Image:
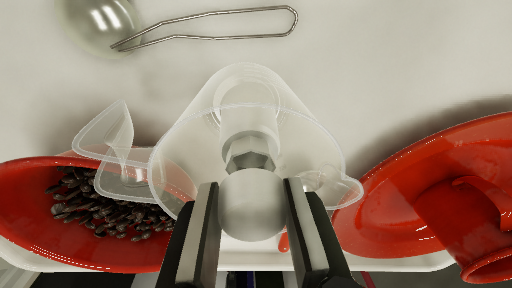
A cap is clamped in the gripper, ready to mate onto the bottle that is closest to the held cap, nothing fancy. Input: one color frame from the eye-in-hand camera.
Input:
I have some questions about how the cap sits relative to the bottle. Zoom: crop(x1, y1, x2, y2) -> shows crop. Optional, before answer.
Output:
crop(180, 130, 320, 270)
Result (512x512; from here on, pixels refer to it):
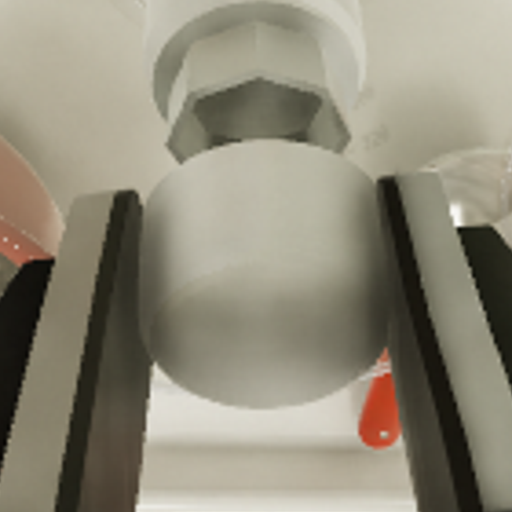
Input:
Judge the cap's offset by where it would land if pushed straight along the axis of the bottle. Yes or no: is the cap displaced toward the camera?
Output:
No
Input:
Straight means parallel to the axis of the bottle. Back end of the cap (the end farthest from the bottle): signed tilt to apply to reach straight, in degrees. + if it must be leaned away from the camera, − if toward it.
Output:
4°
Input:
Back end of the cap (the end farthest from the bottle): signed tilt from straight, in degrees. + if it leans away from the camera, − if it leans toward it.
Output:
-4°
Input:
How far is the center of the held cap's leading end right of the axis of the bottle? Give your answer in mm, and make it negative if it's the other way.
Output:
0
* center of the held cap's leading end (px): [265, 236]
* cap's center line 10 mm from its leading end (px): [267, 302]
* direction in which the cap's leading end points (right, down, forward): [-0.04, -0.54, 0.84]
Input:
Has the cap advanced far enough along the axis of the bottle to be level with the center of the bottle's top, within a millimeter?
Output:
no
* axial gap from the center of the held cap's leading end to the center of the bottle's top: 14 mm
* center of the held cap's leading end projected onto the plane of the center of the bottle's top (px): [261, 156]
